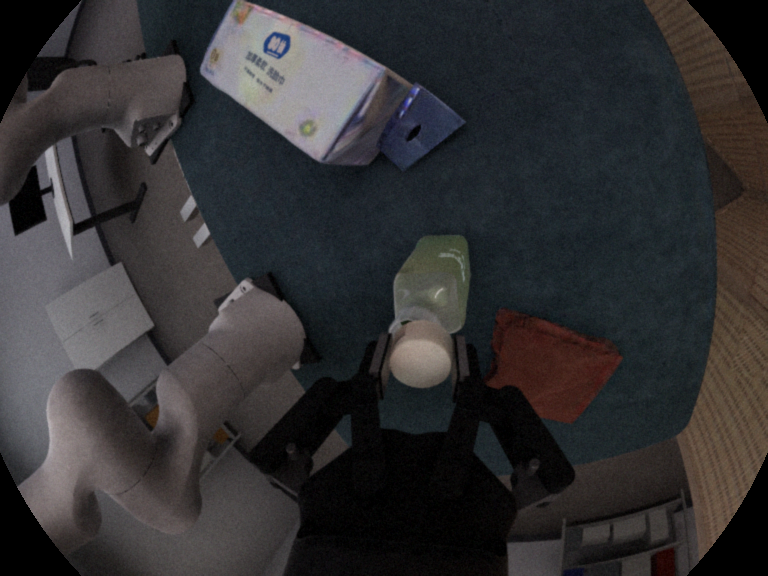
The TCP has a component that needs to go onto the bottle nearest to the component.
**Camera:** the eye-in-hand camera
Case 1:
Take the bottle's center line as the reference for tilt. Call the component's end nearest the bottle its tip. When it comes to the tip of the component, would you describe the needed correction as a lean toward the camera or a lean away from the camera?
Toward

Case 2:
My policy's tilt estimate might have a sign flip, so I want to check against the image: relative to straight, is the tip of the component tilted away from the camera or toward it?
The tip is tilted away from the camera.

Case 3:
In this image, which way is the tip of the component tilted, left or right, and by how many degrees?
Left, 9 degrees

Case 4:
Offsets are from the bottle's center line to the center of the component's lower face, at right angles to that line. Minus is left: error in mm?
8 mm

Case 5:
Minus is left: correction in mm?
-8 mm

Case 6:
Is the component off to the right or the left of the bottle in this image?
The right
